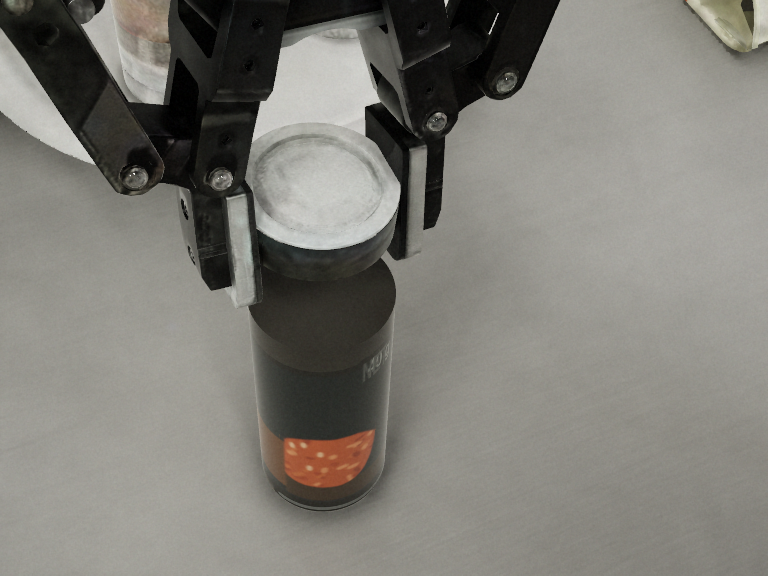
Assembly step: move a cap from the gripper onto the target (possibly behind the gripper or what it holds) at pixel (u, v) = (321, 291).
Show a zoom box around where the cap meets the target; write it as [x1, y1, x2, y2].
[200, 50, 500, 350]
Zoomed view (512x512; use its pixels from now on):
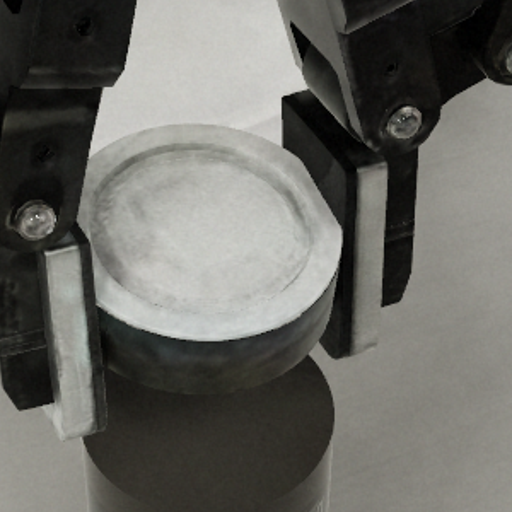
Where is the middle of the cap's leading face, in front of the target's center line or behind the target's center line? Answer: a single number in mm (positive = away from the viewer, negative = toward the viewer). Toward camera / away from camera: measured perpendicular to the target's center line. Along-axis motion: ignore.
+0.5
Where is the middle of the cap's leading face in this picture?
(195, 284)
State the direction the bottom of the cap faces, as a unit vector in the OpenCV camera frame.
[-0.11, 0.60, 0.79]
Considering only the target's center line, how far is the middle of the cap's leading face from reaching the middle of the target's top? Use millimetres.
29.4 mm
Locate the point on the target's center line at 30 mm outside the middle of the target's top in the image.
(206, 284)
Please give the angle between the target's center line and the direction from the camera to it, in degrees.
38.1
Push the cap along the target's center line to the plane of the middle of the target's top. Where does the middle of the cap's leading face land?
(197, 409)
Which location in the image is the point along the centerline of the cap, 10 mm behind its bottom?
(199, 239)
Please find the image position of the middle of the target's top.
(207, 411)
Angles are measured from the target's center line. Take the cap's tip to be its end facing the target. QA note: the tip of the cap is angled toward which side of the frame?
Left
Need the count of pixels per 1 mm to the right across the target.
6.4
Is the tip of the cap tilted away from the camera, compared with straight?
Yes
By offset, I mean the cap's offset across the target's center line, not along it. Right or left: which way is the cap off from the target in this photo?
It's off to the left.
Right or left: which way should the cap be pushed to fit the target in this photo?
It should be pushed to the right.
